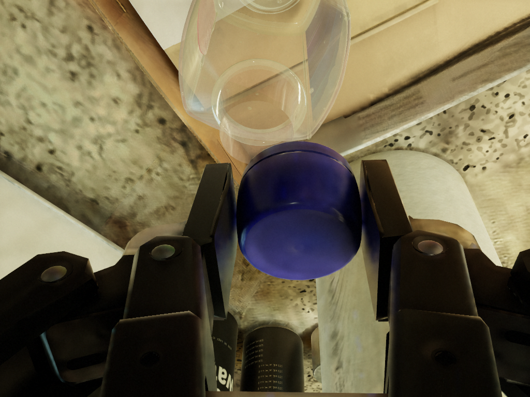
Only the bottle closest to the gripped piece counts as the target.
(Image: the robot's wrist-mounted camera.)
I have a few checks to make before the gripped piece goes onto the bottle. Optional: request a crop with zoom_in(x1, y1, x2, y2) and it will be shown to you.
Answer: zoom_in(180, 20, 430, 270)
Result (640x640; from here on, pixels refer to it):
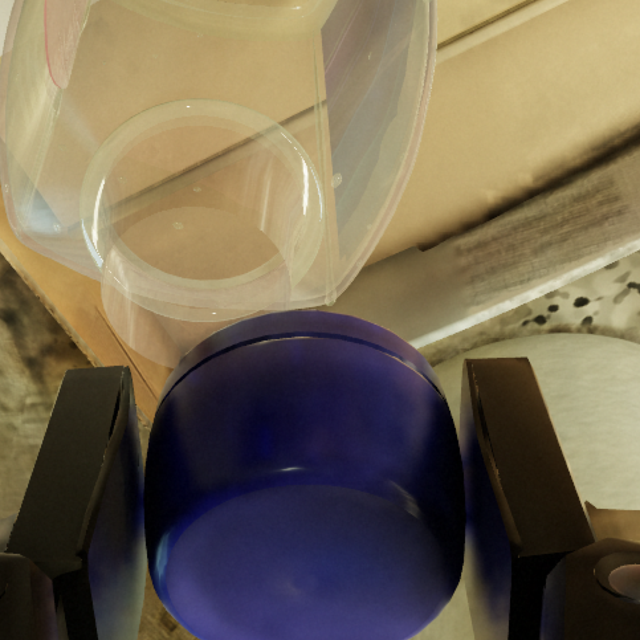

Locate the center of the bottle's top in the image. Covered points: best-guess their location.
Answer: (195, 293)

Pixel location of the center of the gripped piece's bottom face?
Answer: (300, 419)

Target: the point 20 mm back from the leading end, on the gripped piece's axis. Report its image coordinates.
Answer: (304, 567)

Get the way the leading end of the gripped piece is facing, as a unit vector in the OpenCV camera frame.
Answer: [0.03, -0.70, 0.71]

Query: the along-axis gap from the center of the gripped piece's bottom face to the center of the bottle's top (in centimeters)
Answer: 2.55 cm

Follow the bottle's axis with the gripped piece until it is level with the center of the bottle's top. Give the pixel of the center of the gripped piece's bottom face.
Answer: (296, 288)

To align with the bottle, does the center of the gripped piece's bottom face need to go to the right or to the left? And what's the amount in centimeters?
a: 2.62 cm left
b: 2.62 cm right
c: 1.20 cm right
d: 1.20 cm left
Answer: d

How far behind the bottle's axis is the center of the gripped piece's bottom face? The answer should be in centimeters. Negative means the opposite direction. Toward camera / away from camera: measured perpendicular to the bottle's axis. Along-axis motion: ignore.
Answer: -0.10

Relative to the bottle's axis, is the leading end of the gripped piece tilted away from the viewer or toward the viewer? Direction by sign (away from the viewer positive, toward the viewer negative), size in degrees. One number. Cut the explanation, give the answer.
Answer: -6

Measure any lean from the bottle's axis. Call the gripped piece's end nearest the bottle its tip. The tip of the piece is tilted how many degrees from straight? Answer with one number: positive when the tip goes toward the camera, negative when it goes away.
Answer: +6°

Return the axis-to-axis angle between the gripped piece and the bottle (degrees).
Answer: 6 deg
